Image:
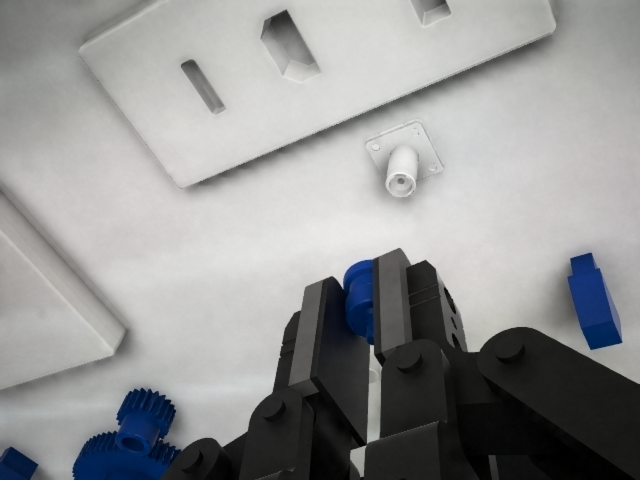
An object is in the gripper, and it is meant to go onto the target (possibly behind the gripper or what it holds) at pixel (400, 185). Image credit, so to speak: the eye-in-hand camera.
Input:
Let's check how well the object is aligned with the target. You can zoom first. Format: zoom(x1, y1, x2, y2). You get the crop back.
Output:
zoom(220, 90, 500, 370)
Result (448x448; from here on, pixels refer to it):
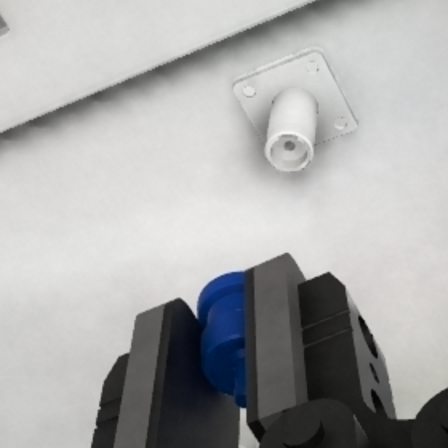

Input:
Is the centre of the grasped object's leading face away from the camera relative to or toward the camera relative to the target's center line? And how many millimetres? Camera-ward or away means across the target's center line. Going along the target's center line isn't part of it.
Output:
away, 12.5 mm

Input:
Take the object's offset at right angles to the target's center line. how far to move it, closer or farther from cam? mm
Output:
closer, 12.5 mm

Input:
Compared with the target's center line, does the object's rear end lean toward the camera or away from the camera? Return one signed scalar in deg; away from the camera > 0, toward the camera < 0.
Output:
-1.3

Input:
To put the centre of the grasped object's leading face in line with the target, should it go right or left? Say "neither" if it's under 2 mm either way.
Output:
right

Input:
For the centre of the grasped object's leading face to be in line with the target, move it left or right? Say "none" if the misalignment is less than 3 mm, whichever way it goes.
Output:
right

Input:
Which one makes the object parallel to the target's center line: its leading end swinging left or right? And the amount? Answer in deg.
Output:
right, 8.1 degrees

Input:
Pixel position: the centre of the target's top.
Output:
[288, 153]

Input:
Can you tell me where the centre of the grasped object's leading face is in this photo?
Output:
[241, 303]

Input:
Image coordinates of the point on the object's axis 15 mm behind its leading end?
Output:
[245, 369]

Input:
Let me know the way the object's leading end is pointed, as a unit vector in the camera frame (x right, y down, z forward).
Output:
[0.02, -0.60, 0.80]

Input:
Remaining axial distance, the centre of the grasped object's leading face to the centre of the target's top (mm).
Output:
26.0 mm

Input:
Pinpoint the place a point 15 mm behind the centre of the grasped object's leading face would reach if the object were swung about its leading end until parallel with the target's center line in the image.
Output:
[230, 369]

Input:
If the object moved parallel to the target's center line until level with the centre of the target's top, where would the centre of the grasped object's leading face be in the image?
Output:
[257, 208]
